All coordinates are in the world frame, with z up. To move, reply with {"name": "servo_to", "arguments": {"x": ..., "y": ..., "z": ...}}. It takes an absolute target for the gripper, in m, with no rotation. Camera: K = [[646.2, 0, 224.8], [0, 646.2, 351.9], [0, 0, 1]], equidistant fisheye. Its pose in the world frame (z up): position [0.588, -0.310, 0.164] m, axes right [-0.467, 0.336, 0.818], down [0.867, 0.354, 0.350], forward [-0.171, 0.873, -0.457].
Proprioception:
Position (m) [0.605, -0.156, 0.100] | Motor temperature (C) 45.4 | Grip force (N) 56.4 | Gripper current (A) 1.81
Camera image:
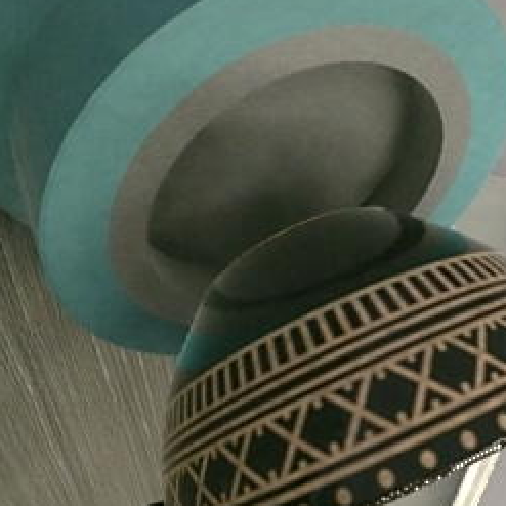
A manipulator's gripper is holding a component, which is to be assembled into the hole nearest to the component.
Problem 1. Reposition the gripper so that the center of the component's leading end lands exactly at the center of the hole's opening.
{"name": "servo_to", "arguments": {"x": 0.593, "y": -0.167, "z": 0.099}}

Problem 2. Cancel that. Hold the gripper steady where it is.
{"name": "servo_to", "arguments": {"x": 0.605, "y": -0.156, "z": 0.100}}

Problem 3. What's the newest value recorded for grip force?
56.4 N
